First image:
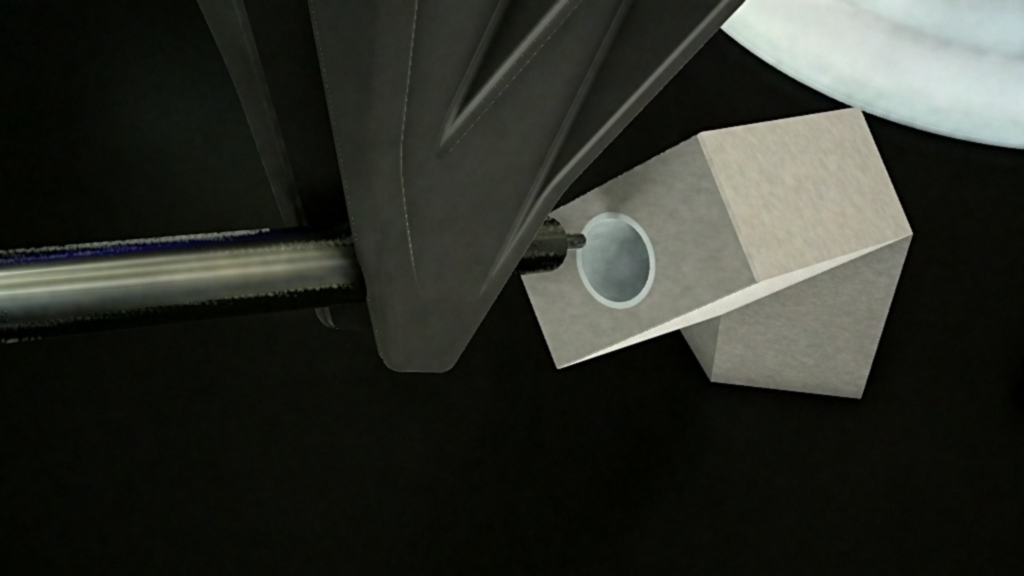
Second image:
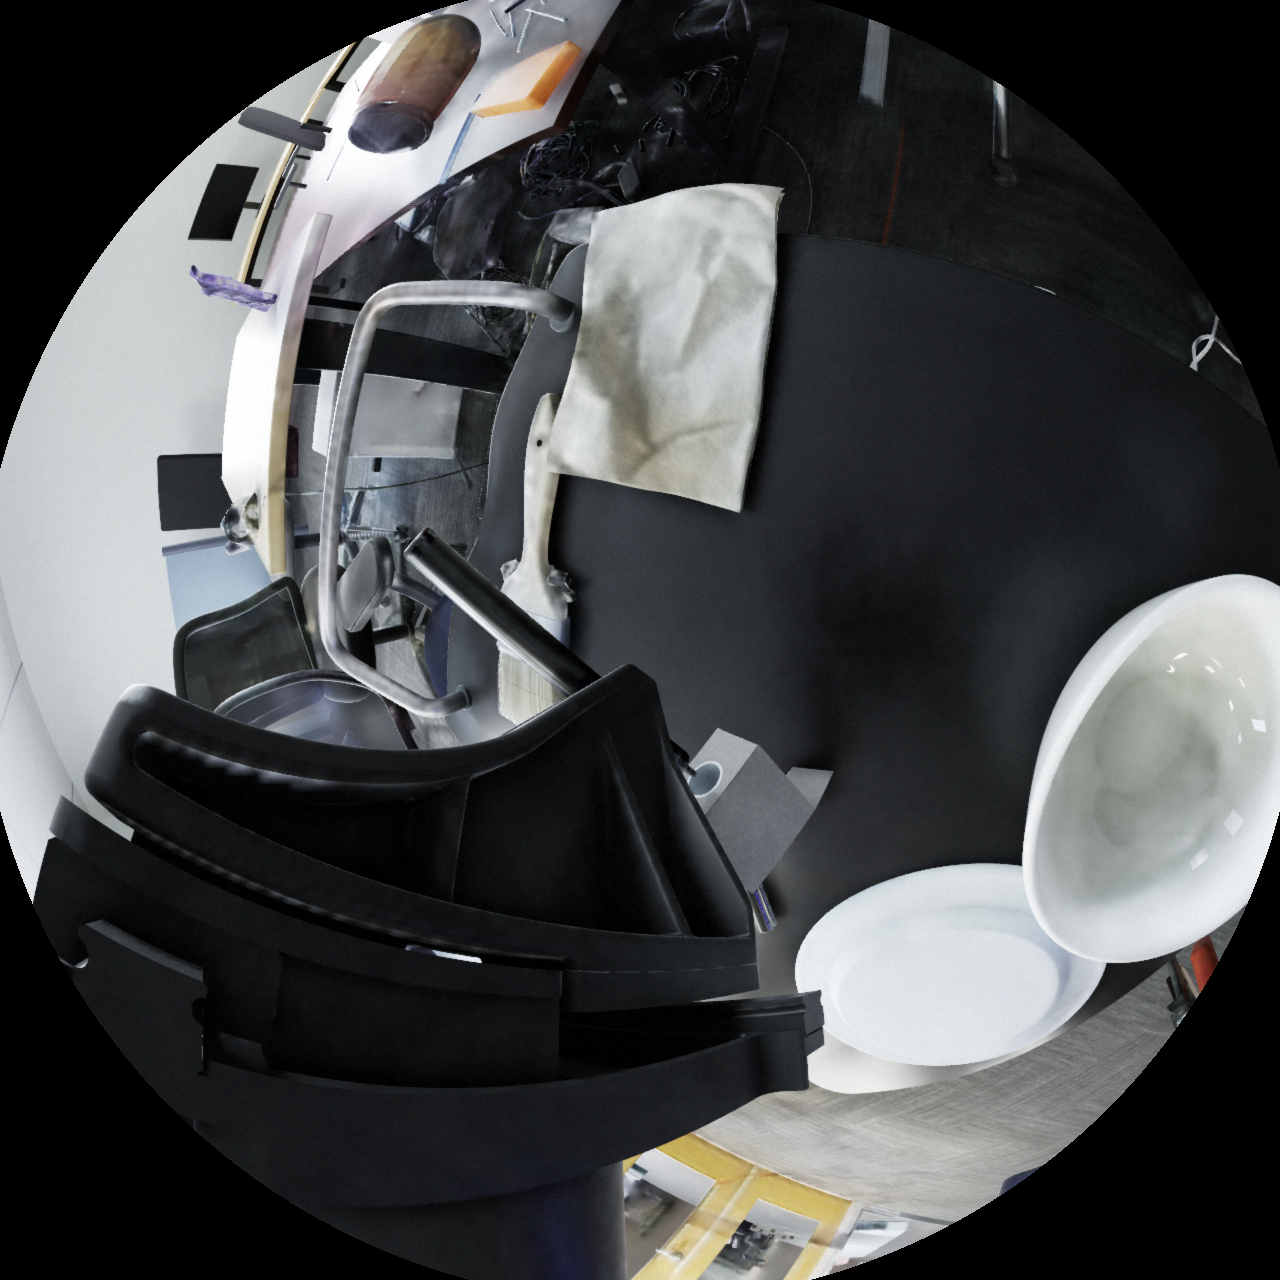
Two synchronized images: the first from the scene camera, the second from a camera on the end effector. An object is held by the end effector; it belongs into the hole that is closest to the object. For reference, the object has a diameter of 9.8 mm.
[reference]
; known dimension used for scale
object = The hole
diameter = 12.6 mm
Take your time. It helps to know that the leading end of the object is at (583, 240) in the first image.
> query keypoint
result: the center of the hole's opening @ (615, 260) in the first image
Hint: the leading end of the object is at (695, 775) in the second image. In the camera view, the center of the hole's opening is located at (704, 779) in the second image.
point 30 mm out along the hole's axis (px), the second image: (649, 728)
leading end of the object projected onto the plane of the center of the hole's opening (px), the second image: (707, 786)
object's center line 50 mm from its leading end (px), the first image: (337, 263)
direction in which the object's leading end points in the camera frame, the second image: [0.63, 0.61, 0.47]

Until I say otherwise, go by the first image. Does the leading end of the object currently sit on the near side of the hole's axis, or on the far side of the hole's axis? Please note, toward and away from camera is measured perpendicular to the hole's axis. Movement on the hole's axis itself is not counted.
near side

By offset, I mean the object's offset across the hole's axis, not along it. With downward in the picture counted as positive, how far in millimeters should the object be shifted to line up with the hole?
+4.0 mm
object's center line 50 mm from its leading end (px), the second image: (585, 688)

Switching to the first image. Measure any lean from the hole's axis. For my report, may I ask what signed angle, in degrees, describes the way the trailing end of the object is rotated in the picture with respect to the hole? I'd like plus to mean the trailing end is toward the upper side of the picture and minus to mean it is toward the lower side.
+4.4°

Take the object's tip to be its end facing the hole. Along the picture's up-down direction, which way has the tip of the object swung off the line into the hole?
Downward

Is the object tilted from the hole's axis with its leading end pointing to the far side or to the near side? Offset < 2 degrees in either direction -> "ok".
far side

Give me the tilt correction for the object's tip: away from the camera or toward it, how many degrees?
Toward the camera, 3.2°
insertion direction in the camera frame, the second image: [0.62, 0.67, 0.40]
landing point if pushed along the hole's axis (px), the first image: (612, 233)
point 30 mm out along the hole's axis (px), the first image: (482, 294)
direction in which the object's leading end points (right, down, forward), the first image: [0.62, -0.08, 0.78]

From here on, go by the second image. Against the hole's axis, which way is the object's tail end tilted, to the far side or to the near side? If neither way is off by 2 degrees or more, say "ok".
near side

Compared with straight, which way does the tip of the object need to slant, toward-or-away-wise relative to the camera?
Toward the camera
